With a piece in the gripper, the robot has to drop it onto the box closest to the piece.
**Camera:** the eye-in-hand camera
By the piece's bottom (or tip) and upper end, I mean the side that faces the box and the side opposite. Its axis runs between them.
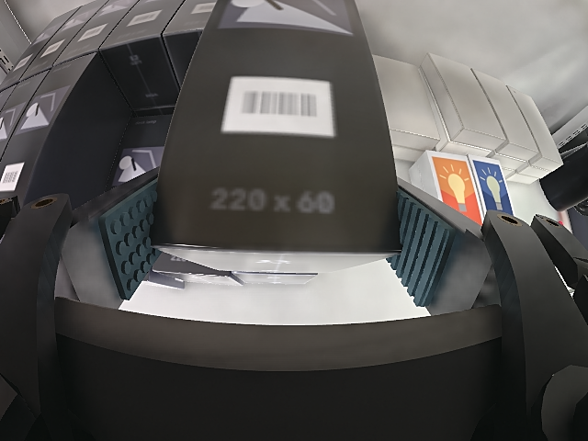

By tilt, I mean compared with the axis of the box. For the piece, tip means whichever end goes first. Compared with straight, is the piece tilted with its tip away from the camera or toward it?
It's tilted with its tip away from the camera.
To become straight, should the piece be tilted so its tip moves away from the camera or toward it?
It should be tilted so its tip moves toward the camera.
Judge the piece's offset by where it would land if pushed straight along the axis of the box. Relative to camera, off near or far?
Near
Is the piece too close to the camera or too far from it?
Too close
